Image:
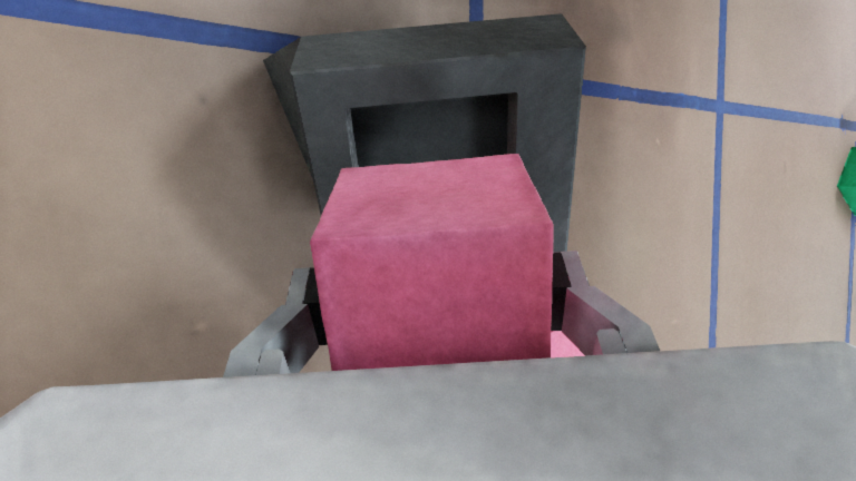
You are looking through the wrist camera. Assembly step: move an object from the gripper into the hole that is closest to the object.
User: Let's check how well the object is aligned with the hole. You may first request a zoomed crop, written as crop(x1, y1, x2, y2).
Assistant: crop(240, 1, 720, 481)
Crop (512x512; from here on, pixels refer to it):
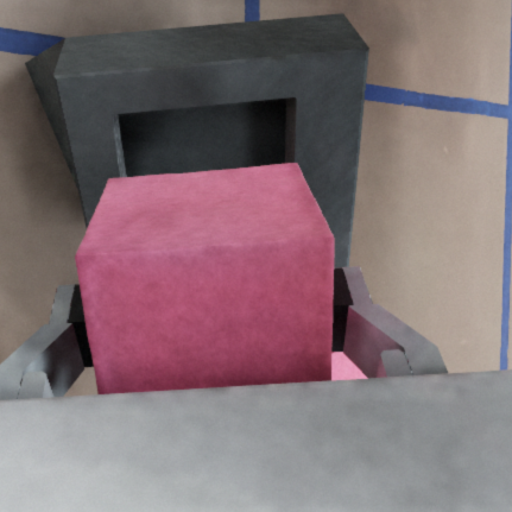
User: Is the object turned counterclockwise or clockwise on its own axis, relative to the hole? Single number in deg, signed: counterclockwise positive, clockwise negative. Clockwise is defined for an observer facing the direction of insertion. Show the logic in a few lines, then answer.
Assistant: Across its leading end, its midline runs from (116, 263) to (298, 249)
Matched to the hole, that would run from (116, 263) to (298, 249)
So it's rolled about 0°
=> 0
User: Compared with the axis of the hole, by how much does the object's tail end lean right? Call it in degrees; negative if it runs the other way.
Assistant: -1
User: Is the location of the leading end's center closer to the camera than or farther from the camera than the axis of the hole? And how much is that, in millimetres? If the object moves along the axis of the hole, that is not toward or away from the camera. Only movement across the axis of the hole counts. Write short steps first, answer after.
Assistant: Leading end at (207, 256), hole at (208, 186)
Gap along the axis ≈ 34.5 mm
Pushed straight in, it lands at (201, 199)
Its miss has a component of 11.7 px farther from the camera
Scale that way ≈ 2.35 px/mm
Offset = 11.7 / 2.35 = 5.0 mm
=> farther, 5.0 mm
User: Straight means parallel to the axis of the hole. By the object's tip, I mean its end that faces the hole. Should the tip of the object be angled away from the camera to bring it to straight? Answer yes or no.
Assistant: no
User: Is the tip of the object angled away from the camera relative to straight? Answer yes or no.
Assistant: yes
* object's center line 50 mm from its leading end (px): (212, 340)
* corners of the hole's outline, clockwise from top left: (108, 113), (296, 97), (292, 248), (133, 262)
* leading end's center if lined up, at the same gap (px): (214, 243)
